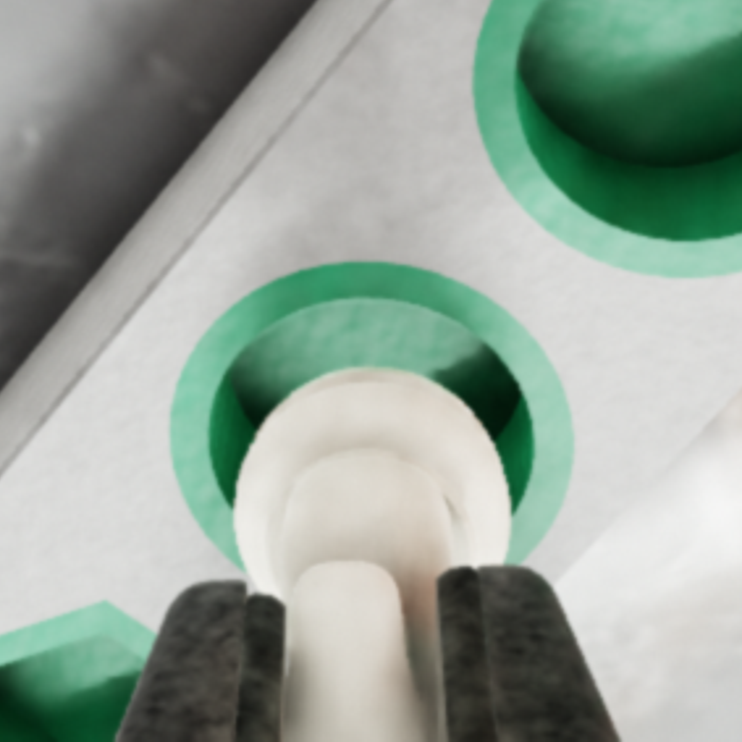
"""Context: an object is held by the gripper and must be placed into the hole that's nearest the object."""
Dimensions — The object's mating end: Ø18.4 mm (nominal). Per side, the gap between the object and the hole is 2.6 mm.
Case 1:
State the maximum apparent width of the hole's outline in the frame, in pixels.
327 px
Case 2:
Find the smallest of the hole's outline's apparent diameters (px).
283 px
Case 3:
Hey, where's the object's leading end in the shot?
x=374, y=477
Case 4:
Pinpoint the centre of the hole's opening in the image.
x=370, y=443
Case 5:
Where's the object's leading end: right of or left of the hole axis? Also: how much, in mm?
Right, 0.4 mm
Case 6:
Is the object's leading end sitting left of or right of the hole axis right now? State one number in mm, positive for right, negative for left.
0.4
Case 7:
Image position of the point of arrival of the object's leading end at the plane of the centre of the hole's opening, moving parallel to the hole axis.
x=377, y=425
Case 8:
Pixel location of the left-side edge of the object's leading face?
x=245, y=467
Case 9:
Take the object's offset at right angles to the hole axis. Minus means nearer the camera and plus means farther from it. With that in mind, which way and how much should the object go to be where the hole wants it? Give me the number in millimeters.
+1.5 mm
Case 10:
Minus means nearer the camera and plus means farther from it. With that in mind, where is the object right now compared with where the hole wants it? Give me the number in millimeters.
-1.5 mm
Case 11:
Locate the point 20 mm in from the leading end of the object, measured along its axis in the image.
x=362, y=689
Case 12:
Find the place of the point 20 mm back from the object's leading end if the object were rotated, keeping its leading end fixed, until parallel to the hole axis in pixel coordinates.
x=359, y=709
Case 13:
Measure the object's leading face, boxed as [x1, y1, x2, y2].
[246, 358, 503, 593]
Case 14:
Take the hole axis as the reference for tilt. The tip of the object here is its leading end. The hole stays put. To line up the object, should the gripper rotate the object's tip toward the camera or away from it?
Rotate the tip 3.9° toward the camera.
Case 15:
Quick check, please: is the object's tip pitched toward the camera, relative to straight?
No
